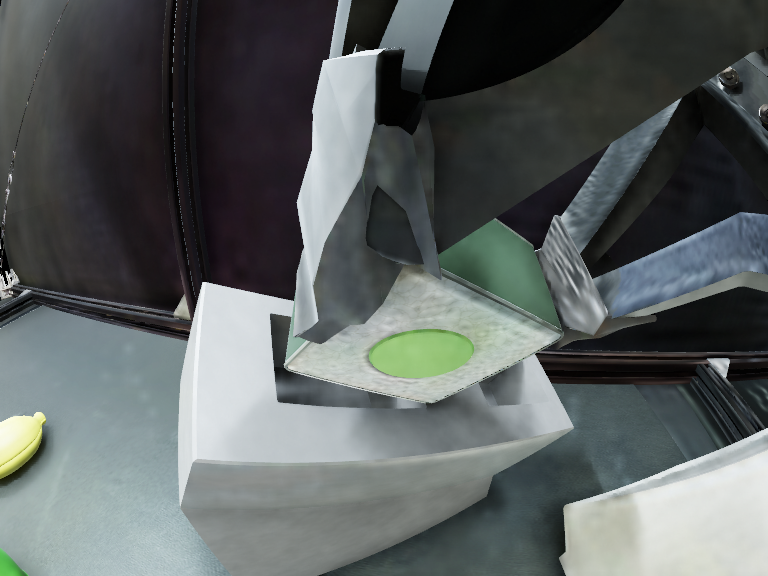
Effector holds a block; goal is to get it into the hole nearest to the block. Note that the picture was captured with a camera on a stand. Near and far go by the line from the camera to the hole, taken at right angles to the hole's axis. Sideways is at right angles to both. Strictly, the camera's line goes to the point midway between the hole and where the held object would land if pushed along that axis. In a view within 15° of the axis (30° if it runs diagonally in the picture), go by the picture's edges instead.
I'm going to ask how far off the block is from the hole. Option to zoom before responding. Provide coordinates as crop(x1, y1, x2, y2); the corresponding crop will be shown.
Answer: crop(230, 140, 560, 470)
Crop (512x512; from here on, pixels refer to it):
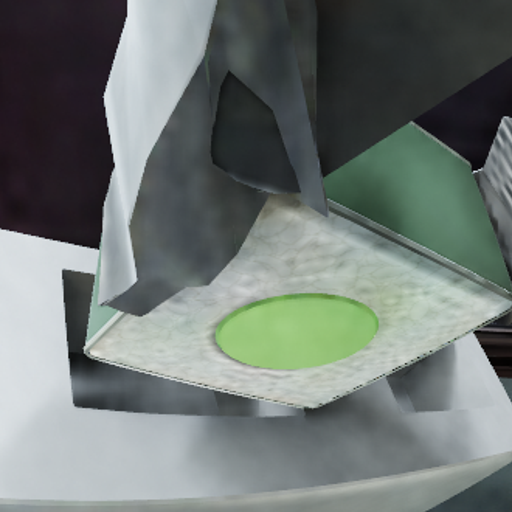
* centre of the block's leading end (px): (208, 319)
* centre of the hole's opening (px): (187, 347)
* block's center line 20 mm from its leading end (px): (295, 253)
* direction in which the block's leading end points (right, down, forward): [-0.57, 0.51, 0.65]
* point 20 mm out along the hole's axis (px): (256, 266)
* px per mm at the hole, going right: 6.4
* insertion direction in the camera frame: [-0.52, 0.67, 0.53]
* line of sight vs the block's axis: 41°
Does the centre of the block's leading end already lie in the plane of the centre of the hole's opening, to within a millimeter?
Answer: no
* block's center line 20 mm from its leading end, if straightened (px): (286, 227)
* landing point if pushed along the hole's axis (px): (183, 348)
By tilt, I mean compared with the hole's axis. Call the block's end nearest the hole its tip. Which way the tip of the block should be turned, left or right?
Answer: It should be turned to the right.
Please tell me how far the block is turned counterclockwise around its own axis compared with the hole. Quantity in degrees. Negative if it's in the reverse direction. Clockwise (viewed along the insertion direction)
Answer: -9
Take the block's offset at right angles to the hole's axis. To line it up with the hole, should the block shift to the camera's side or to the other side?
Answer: the other side
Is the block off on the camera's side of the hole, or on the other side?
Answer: the camera's side
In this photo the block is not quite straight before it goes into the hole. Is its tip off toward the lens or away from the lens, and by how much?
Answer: Away from the lens, 8°
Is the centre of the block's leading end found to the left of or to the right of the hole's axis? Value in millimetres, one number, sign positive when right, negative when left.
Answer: -0.3
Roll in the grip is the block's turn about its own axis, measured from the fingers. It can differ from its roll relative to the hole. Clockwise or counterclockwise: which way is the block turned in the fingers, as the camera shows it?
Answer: clockwise
